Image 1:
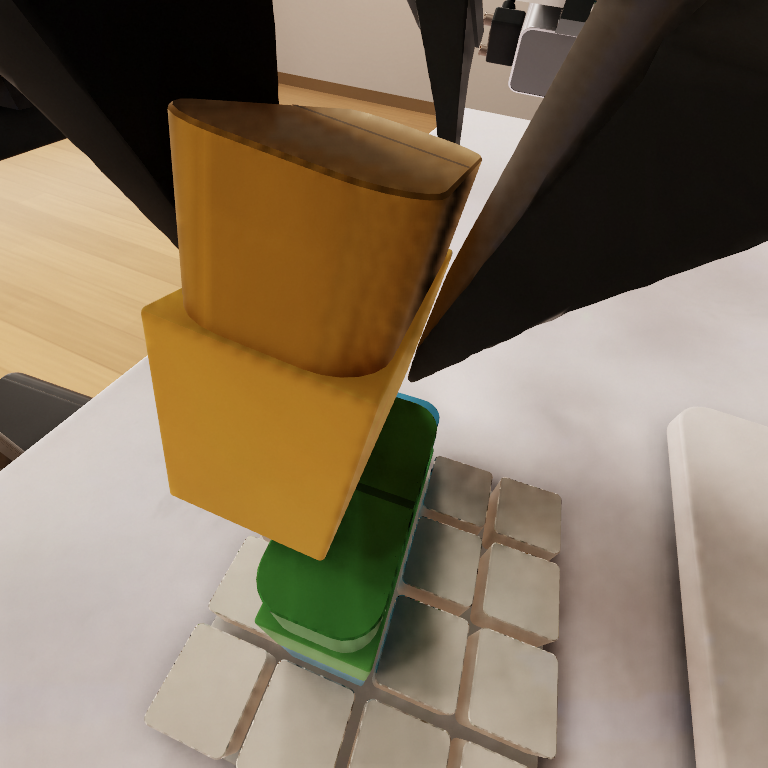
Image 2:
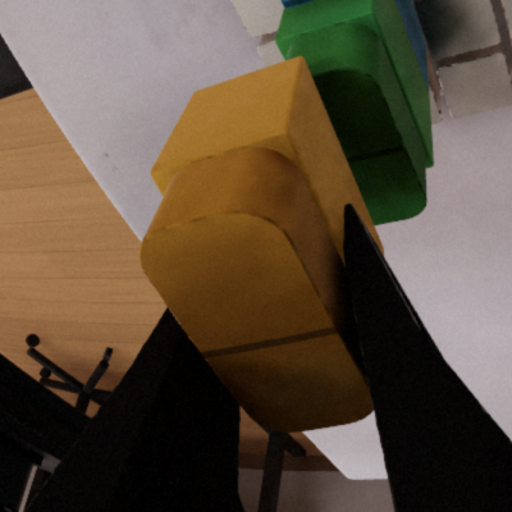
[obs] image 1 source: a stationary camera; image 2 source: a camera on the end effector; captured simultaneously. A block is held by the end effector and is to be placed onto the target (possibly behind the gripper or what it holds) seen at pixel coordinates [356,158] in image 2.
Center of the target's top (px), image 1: (360,486)
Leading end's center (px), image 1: (318,416)
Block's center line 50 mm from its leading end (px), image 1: (367,190)
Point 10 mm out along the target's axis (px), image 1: (361,466)
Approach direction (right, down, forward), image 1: [-0.07, 0.65, 0.75]
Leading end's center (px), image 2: (293,177)
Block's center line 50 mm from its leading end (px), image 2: (270,316)
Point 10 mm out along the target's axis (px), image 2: (354,185)
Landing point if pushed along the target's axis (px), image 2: (298,148)
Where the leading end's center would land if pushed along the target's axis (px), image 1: (321,441)
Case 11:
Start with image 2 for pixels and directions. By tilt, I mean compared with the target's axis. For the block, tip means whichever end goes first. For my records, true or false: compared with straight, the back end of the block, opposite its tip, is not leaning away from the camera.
True
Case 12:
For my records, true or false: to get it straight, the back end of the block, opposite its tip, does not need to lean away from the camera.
False
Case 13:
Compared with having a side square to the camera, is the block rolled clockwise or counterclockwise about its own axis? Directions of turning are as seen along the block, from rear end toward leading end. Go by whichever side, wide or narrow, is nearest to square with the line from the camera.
Counterclockwise
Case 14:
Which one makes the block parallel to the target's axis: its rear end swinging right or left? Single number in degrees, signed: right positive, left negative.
-1
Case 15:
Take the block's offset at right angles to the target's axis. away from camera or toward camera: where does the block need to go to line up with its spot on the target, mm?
away from camera, 1 mm
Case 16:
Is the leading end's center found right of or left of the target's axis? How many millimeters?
Left, 16 mm
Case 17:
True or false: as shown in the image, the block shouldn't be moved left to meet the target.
True
